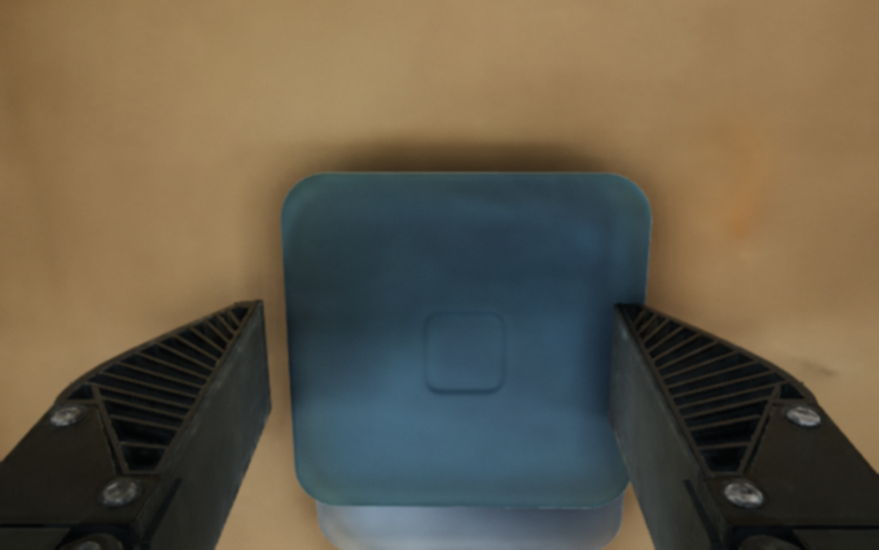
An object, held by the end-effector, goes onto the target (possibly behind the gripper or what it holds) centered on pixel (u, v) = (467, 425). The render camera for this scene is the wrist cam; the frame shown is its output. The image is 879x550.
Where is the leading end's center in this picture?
[464, 347]

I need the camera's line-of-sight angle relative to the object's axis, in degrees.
21 deg

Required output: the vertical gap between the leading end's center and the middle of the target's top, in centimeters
0.57 cm

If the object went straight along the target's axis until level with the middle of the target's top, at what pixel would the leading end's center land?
[464, 336]

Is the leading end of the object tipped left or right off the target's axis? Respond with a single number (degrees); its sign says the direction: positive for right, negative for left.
-1

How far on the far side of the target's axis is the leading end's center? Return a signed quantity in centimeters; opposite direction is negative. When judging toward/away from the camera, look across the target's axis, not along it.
-2.27

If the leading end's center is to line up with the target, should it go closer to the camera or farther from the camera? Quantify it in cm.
farther, 2.27 cm

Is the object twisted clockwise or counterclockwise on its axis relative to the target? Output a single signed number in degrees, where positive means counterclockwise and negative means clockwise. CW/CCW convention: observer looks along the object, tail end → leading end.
-1

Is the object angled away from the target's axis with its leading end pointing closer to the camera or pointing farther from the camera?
farther
